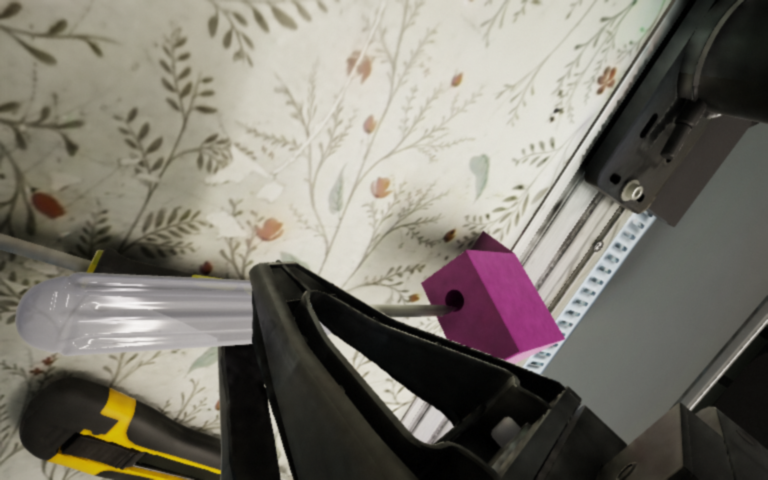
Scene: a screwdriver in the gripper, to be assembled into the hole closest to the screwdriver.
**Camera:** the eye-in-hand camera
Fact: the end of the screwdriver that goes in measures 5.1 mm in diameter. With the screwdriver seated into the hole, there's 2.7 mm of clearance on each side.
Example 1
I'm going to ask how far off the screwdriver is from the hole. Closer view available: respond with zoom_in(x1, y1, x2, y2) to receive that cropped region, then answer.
zoom_in(380, 240, 500, 360)
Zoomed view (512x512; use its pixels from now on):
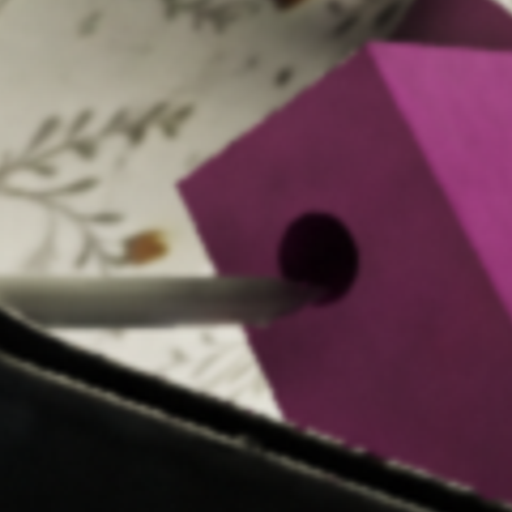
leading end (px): (310, 300)
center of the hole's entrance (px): (317, 258)
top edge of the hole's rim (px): (311, 211)
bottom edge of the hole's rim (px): (323, 307)
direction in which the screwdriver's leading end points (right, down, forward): [0.67, 0.12, 0.74]
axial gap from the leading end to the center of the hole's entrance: 11.2 mm
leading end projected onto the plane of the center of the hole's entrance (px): (369, 294)
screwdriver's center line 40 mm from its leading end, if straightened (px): (49, 329)
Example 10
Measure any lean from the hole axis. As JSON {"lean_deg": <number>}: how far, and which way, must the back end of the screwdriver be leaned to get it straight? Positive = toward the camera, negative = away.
{"lean_deg": -2}
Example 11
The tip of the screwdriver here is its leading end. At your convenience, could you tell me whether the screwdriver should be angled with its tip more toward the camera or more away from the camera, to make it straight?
Toward
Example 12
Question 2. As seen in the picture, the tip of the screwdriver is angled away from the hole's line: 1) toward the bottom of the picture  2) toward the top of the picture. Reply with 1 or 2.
1
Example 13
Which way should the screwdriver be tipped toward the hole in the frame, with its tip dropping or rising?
rising
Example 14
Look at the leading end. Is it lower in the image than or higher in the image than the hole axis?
lower
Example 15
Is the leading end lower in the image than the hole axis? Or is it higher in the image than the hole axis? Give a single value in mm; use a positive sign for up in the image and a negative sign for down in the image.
-4.3
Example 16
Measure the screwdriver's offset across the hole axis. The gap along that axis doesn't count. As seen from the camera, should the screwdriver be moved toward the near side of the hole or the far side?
far
